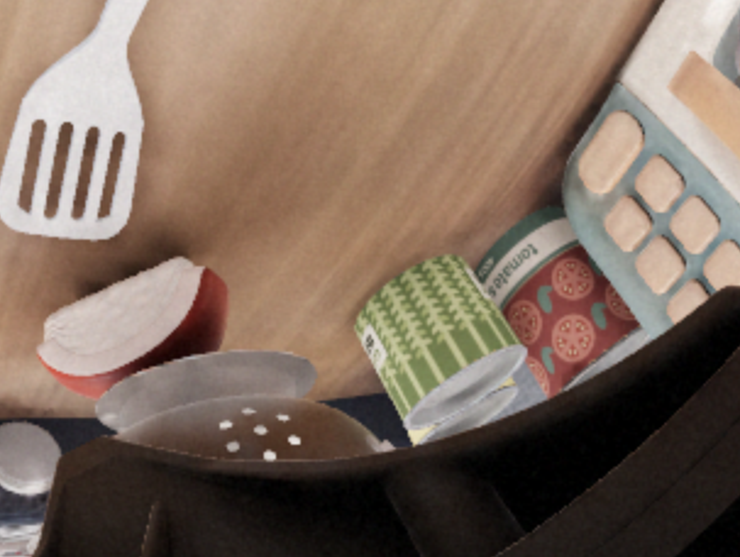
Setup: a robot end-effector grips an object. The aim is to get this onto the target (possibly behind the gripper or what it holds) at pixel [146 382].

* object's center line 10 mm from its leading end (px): (213, 431)
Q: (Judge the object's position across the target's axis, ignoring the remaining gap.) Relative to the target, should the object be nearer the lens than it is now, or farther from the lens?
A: Farther
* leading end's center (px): (207, 397)
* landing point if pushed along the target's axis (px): (194, 361)
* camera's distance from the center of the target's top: 17.7 cm
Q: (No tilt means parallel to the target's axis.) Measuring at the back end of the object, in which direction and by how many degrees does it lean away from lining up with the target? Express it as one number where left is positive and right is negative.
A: +8°
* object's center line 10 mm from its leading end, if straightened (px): (218, 429)
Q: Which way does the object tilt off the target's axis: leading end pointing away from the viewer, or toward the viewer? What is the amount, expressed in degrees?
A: toward, 3 deg
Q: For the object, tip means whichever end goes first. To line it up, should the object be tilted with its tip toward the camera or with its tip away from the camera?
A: Tilt it 3° with its tip away from the camera.
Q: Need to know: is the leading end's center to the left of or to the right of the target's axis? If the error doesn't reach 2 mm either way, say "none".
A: right
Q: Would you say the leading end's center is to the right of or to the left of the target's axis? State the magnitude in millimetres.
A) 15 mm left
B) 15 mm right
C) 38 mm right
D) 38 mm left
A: B
